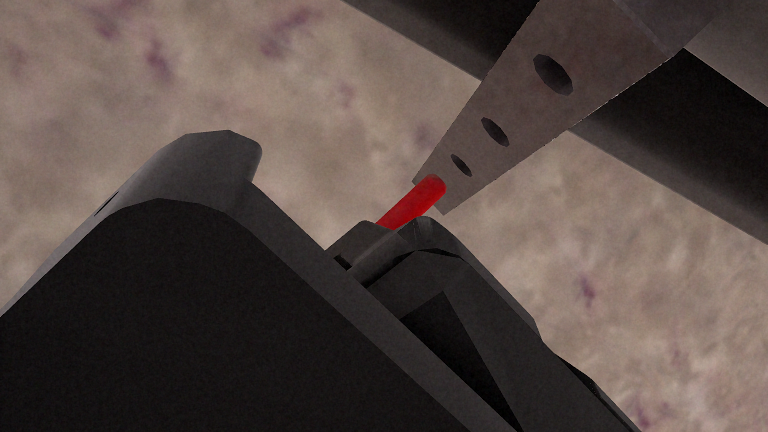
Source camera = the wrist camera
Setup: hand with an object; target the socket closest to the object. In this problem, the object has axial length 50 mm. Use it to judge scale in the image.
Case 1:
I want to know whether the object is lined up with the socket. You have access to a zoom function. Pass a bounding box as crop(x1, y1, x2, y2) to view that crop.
crop(360, 80, 550, 270)
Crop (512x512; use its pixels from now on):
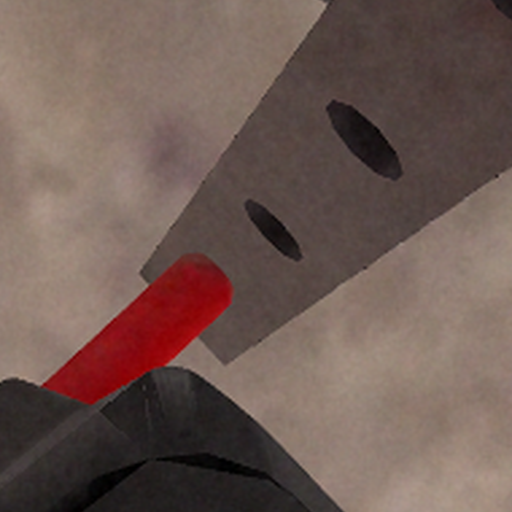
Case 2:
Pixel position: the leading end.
(219, 268)
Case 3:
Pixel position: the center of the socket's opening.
(364, 140)
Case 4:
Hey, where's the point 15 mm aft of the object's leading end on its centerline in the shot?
(94, 384)
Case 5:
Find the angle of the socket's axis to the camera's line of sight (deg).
71°
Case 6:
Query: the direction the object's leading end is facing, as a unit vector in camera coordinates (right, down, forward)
[0.73, -0.67, 0.15]
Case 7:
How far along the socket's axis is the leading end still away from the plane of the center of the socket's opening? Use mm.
16.7 mm
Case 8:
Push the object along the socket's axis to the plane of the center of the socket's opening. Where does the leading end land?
(355, 142)
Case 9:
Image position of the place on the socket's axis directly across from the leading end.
(226, 268)
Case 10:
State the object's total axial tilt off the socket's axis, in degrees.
1°
